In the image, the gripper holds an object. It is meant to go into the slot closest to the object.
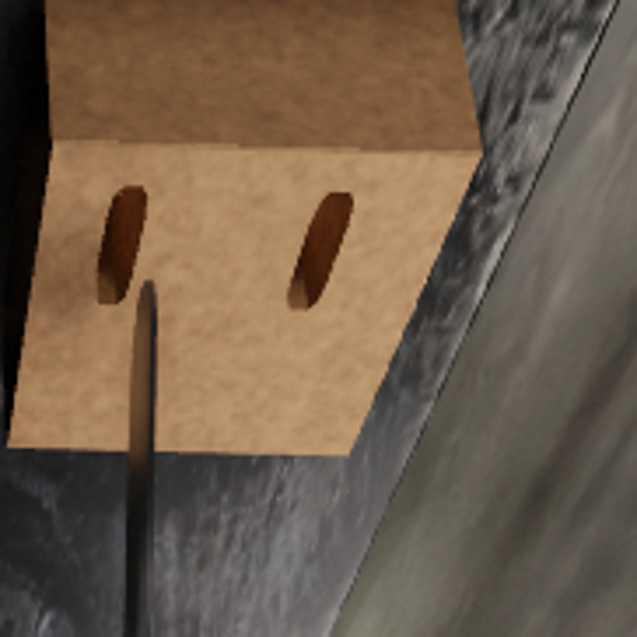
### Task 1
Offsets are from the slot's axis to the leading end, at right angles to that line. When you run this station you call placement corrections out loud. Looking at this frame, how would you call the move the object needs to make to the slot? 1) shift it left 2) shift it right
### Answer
1
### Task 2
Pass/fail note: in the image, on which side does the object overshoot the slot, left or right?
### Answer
Right
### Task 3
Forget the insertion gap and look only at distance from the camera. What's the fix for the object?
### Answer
Move it toward the camera.
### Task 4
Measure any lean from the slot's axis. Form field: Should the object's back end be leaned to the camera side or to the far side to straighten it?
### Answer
The back end should be leaned 9° to the far side.
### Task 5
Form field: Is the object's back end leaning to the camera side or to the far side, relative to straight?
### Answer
The back end leans 9° to the camera side.
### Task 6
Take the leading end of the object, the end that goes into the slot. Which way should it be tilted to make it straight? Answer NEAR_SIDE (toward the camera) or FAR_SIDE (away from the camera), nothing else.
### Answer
NEAR_SIDE
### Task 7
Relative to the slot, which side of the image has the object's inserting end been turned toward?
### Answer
Right
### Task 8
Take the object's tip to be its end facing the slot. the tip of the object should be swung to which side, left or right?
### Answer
left
